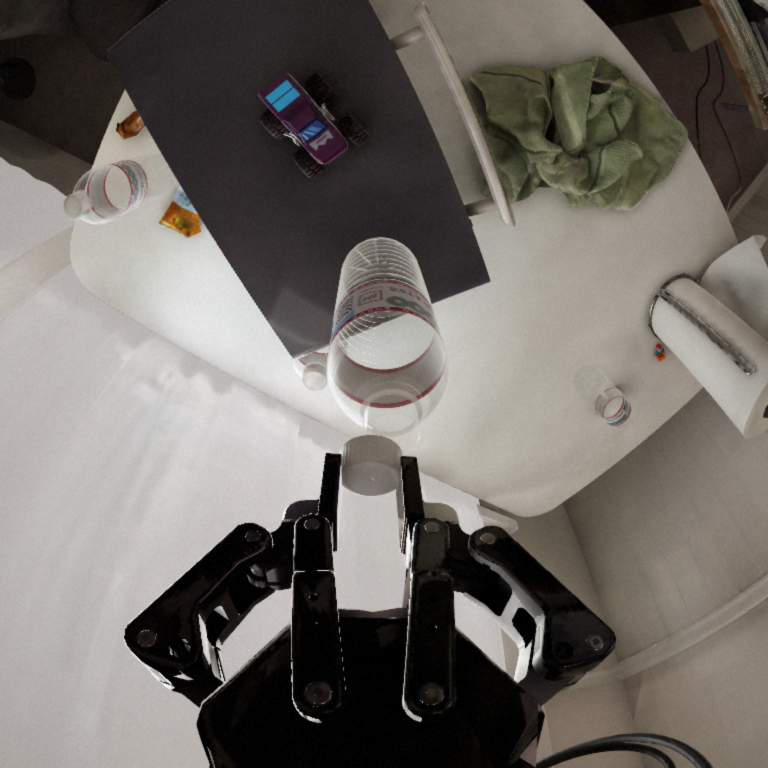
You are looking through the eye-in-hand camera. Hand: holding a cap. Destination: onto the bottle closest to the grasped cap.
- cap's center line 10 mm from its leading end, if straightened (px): (371,473)
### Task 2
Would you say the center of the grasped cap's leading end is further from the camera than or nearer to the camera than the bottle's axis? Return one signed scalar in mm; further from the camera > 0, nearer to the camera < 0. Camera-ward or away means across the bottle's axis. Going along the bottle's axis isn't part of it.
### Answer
8.4
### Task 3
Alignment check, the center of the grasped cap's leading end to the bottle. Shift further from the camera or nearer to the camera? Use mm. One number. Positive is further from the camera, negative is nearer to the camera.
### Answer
-8.4
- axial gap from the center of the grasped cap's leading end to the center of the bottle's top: 16.8 mm
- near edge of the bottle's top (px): (390,390)
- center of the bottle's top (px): (391,415)
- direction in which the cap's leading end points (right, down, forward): [-0.02, -0.64, 0.77]
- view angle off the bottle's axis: 42°
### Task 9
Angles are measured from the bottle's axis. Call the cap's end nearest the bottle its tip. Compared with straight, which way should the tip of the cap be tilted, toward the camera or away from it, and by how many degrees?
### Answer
Away from the camera, 2°
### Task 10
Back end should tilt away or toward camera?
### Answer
toward
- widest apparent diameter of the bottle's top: 63 px
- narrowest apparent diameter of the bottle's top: 47 px
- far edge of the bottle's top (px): (391,437)
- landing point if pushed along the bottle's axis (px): (370,429)
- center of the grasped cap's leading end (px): (370,456)
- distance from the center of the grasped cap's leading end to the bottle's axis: 13.0 mm
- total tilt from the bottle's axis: 3°
